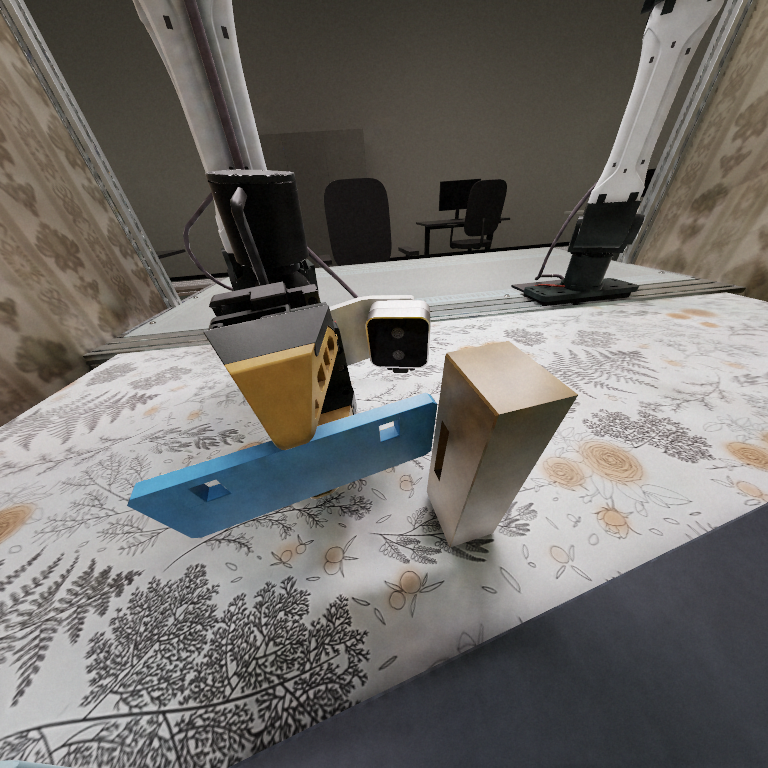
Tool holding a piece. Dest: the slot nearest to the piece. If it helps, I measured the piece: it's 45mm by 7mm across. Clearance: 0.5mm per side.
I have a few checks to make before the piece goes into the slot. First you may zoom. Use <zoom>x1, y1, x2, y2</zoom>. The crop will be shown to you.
<zoom>20, 170, 490, 640</zoom>
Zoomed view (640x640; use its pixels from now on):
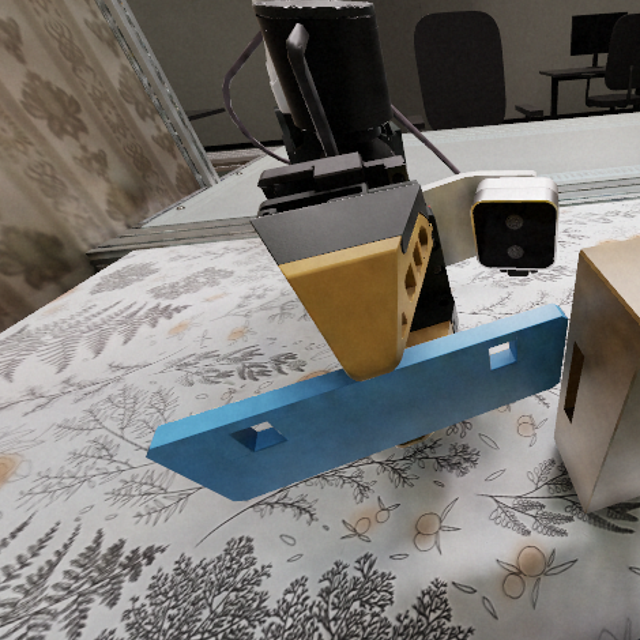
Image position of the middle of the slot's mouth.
[572, 386]
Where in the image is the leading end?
[560, 347]
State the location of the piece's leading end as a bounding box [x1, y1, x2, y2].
[552, 302, 569, 383]
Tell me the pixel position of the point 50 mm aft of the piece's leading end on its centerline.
[432, 390]
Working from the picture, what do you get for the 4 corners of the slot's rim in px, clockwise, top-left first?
[574, 340], [584, 356], [571, 424], [563, 408]
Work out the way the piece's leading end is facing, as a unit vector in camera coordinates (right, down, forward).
[0.94, -0.28, 0.21]
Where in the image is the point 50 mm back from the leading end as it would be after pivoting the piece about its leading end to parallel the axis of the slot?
[429, 378]
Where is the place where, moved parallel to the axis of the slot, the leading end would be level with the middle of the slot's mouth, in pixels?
[568, 344]
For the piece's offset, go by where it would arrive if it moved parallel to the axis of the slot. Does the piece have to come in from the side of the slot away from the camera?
No
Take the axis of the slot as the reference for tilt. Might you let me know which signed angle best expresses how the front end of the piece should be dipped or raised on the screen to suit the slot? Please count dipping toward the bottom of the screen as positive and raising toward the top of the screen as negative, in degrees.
+5°
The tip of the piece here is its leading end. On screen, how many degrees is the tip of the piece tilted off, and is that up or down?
5°, up
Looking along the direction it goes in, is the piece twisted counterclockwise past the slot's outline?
No.
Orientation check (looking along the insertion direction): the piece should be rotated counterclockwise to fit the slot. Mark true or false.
True
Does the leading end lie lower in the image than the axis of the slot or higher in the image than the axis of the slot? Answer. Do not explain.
higher
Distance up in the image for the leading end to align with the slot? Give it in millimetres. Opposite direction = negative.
-16
